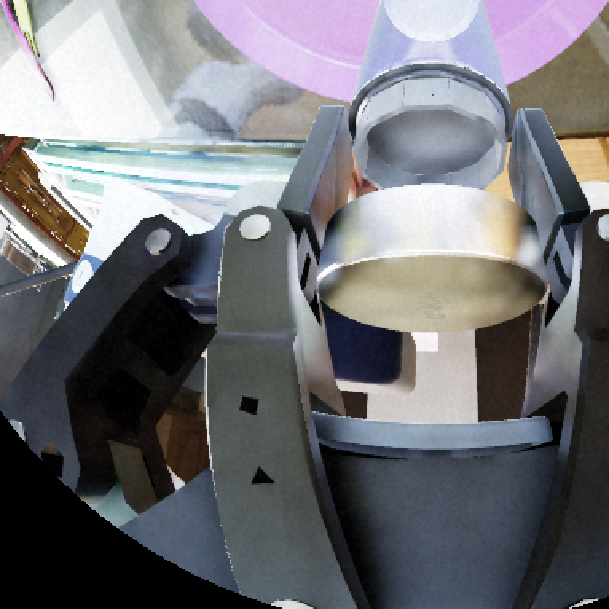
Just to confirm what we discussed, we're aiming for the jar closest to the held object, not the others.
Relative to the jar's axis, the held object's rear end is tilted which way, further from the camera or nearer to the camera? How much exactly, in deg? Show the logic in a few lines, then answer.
If it were straight, the held object would be seen about 65° from end-on
It's seen about 61° from end-on
Its rear end leans 65 - 61 = 4° nearer to the camera, so its leading end points further from the camera
Answer: 4° nearer
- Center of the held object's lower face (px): (431, 248)
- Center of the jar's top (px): (430, 161)
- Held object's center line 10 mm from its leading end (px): (431, 292)
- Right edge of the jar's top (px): (507, 161)
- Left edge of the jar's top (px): (354, 160)
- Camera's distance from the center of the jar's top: 8.8 cm
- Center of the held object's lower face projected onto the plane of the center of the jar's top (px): (432, 163)
